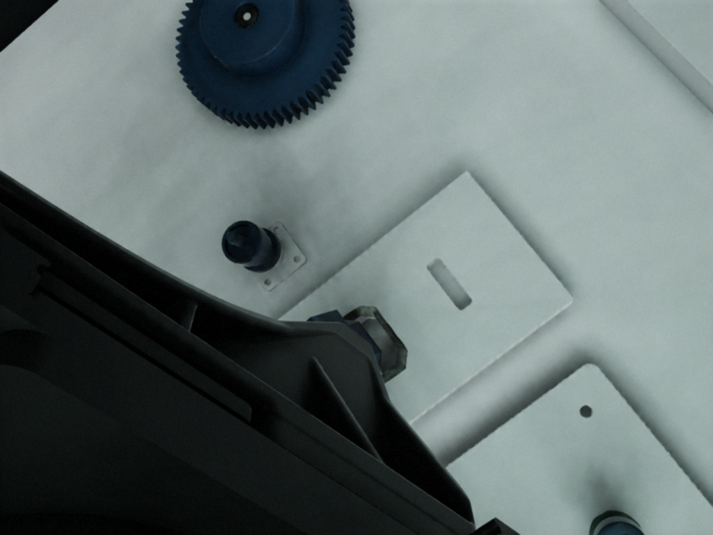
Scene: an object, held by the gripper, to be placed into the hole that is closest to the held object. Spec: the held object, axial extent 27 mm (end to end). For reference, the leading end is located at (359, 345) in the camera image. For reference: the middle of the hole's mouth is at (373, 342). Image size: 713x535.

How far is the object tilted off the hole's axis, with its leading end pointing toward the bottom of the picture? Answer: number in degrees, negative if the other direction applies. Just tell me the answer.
-13

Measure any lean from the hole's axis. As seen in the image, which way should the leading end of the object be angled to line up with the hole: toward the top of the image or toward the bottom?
bottom

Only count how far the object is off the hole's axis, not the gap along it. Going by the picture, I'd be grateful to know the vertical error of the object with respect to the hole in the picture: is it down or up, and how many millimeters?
Down, 1 mm

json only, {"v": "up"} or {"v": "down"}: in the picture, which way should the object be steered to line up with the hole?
{"v": "up"}
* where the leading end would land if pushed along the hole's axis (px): (363, 346)

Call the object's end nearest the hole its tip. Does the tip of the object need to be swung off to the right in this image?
No.

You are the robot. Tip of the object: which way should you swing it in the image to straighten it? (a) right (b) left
b
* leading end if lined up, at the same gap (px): (369, 341)
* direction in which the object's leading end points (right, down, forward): [0.40, -0.07, 0.91]
